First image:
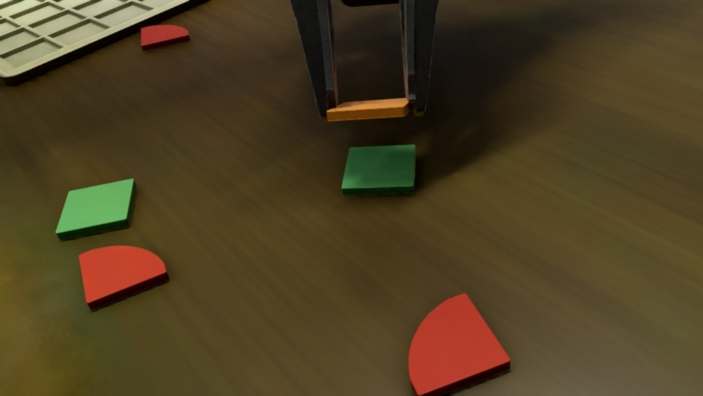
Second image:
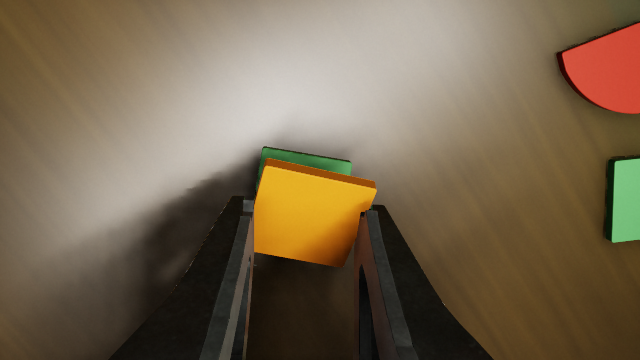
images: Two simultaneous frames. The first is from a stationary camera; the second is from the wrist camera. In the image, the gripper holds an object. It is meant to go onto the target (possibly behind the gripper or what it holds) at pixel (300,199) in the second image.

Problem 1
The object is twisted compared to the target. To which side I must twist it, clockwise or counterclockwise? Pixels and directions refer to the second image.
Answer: Counterclockwise

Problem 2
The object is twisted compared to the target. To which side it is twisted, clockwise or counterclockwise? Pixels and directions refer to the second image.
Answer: Clockwise

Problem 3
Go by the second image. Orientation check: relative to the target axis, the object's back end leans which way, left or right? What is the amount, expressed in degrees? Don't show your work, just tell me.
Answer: 3 degrees left

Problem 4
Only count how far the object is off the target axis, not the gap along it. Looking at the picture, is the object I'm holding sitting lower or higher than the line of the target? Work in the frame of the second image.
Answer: higher

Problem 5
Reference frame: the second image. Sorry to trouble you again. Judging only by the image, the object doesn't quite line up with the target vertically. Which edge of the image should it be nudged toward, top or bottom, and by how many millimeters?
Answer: Bottom, 3.0 mm

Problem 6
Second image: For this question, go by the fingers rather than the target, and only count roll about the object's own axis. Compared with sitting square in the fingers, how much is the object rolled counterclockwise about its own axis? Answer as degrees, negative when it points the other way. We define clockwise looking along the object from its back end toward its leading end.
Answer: -12

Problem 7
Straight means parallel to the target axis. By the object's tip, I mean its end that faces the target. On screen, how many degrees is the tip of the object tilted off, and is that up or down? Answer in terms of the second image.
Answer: 24°, up

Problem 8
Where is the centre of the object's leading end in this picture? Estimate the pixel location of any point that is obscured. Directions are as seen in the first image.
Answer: (372, 114)

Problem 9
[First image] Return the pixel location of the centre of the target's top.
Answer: (379, 165)

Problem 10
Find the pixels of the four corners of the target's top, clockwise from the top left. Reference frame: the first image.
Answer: (349, 147), (415, 144), (413, 185), (340, 188)

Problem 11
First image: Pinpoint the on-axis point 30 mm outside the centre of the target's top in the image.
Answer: (370, 90)

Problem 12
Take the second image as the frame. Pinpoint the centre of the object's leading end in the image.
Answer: (306, 211)

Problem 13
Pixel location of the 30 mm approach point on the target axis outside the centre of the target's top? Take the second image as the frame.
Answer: (308, 233)

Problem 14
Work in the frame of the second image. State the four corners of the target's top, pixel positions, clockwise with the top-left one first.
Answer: (262, 147), (353, 162), (335, 248), (247, 235)

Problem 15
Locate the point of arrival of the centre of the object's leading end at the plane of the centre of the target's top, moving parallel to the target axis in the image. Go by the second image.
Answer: (300, 188)

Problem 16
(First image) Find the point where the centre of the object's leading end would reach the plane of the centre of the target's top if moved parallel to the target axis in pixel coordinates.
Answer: (380, 170)
